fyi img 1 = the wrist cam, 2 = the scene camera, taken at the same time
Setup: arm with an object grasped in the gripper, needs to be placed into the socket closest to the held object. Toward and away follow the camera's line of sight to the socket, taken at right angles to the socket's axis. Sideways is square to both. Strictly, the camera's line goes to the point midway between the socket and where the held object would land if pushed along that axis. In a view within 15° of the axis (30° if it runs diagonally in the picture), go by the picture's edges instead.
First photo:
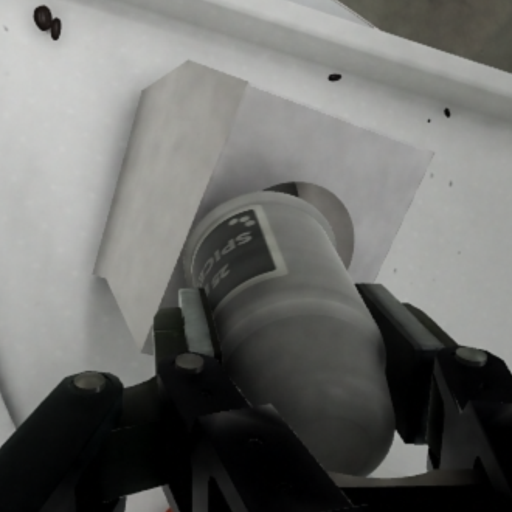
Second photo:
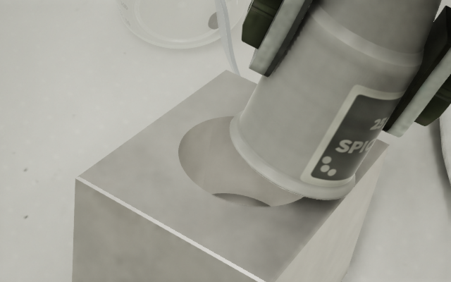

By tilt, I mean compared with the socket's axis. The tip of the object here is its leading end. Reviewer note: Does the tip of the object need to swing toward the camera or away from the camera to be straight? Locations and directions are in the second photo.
The tip needs to swing 6° away from the camera.
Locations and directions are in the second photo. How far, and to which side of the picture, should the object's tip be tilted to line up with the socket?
14° to the right
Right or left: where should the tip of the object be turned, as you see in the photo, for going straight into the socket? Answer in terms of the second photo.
right
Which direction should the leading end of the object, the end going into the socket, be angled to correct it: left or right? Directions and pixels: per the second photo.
right
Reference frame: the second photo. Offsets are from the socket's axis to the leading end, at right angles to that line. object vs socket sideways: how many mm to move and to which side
13.0 mm, left
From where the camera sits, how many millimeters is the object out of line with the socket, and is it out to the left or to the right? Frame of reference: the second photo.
13.0 mm, to the right
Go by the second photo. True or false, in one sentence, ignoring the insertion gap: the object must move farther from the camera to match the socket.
True, it must move farther from the camera.
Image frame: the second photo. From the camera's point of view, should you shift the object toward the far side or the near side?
The far side
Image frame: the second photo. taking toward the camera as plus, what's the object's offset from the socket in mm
+4.5 mm
